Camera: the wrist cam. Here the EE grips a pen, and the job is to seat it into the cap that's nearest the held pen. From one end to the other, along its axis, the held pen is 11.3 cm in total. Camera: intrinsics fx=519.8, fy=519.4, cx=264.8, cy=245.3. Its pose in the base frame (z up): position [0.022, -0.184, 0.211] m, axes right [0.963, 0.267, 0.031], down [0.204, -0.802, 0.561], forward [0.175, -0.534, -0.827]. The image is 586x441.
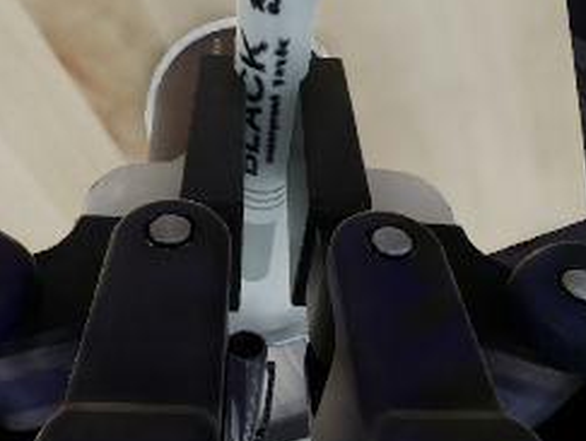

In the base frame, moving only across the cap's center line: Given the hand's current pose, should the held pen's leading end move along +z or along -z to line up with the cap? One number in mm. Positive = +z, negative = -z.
0

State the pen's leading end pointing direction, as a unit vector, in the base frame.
[0.19, -0.91, -0.38]

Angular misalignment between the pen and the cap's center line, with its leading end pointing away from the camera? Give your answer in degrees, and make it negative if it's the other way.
23

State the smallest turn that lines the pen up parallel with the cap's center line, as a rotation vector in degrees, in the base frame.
[-22, -4, -1]

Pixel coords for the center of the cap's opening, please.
[245, 345]

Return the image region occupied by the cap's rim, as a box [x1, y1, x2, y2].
[227, 332, 263, 358]

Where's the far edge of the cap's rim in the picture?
[246, 332]

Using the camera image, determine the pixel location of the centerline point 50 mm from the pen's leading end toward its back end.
[266, 117]

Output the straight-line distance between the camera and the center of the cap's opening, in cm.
15.0 cm

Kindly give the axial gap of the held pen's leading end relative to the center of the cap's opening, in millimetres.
27 mm

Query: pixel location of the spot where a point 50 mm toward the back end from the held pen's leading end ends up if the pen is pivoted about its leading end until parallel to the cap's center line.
[269, 65]

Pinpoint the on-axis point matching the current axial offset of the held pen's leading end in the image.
[252, 266]

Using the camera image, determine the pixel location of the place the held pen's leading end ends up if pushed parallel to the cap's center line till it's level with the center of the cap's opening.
[246, 345]
